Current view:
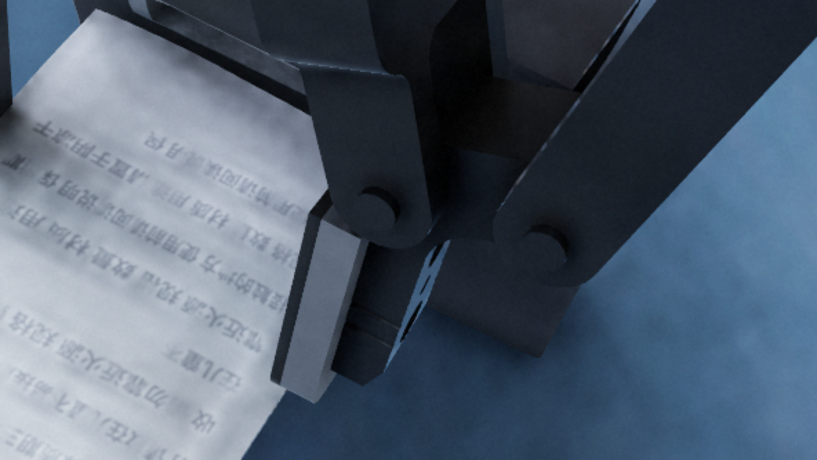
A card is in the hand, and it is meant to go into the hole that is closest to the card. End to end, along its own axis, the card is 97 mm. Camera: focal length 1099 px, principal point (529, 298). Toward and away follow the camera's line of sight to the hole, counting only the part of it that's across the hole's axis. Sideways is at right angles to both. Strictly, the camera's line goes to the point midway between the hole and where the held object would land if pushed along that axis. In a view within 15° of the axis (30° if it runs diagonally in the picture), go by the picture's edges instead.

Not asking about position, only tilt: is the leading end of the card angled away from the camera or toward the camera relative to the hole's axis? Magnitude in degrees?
toward, 1.0°
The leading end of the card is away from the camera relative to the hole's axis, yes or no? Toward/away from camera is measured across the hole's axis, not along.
yes
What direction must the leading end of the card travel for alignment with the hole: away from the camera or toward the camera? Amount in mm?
toward, 5.9 mm
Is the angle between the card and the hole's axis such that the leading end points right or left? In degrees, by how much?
right, 0.4°
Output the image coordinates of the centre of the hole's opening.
(318, 89)
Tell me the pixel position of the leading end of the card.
(253, 86)
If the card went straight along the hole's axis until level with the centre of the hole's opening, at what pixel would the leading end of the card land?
(263, 73)
